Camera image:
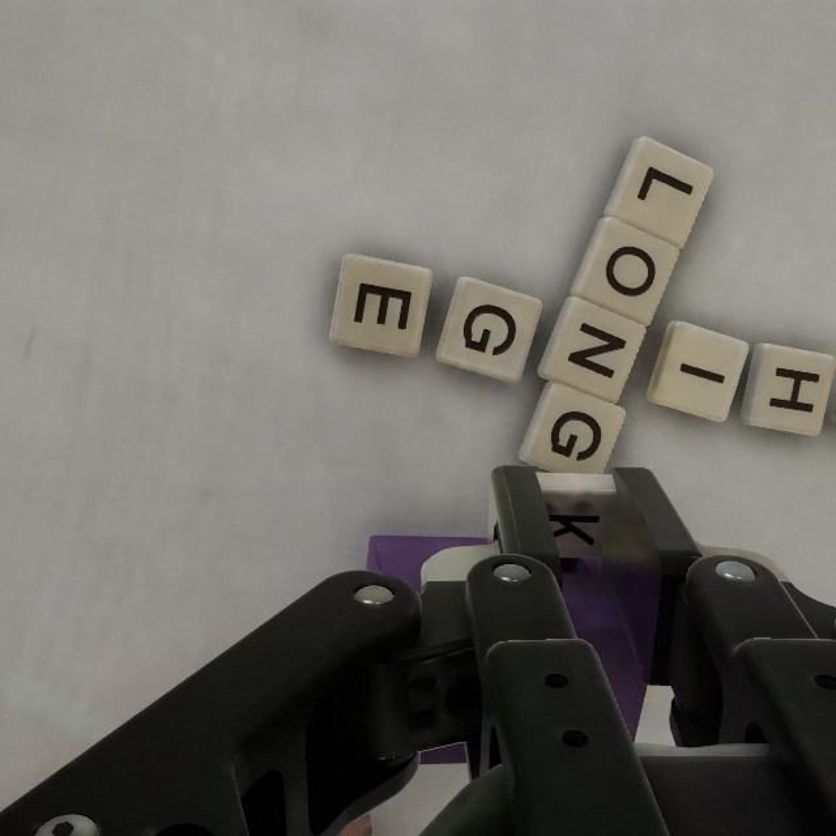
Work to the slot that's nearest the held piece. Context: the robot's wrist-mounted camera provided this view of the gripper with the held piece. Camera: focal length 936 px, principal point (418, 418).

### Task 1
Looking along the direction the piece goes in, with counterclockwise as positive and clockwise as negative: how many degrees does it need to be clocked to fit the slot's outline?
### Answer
10°
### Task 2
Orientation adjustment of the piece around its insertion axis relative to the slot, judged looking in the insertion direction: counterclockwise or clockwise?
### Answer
counterclockwise
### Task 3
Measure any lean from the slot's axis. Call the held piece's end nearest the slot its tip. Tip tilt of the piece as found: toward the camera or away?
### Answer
As found, the tip is tilted 26° away from the camera.
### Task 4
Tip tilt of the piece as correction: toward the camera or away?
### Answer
As correction, the tip should be tilted 26° toward the camera.
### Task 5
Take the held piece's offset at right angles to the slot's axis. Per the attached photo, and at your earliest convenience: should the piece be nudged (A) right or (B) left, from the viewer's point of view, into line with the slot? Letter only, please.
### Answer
B
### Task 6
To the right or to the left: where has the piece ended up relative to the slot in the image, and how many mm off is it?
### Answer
To the right, 5 mm
